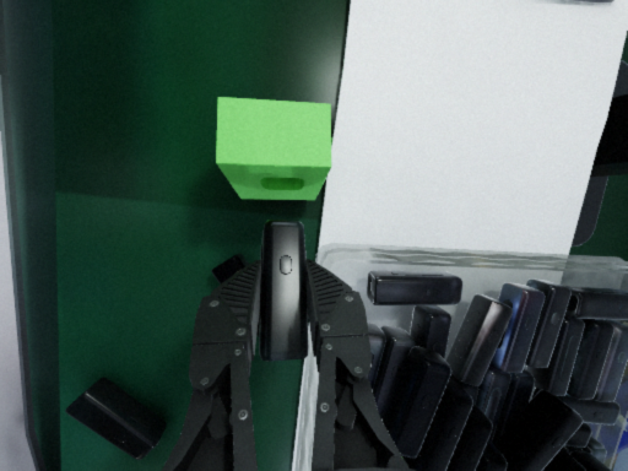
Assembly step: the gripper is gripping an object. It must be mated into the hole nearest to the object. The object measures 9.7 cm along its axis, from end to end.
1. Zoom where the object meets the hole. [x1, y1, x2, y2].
[170, 150, 440, 420]
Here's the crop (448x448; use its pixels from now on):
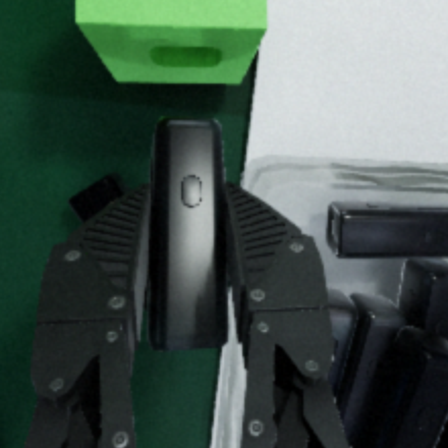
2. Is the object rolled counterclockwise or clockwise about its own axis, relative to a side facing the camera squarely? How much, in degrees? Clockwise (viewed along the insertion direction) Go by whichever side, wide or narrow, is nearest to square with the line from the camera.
clockwise, 7 degrees
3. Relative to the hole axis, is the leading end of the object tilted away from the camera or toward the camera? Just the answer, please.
away
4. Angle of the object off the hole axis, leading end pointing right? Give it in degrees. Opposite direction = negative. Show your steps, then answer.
Leading end at (186,126)
50 mm back along its center line: (186,230)
If it were straight, that would be at (186,230)
The difference has a component of 0.3 px right
At about 2.2 px/mm, that's 0.3 / 2.2 = 0.1 mm
Its back end leans asin(0.1 / 50) = 0° that way
Answer: 0
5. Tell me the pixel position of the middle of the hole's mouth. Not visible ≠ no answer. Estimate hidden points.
(186,57)
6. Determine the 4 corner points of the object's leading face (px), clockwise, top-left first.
(159,112), (220,116), (209,138), (155,135)
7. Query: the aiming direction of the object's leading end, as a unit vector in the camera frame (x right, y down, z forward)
[-0.05, -0.93, 0.35]
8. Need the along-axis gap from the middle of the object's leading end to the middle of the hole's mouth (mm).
34.2 mm
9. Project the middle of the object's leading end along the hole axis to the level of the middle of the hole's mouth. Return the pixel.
(186,57)
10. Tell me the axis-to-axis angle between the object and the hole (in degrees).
15 degrees
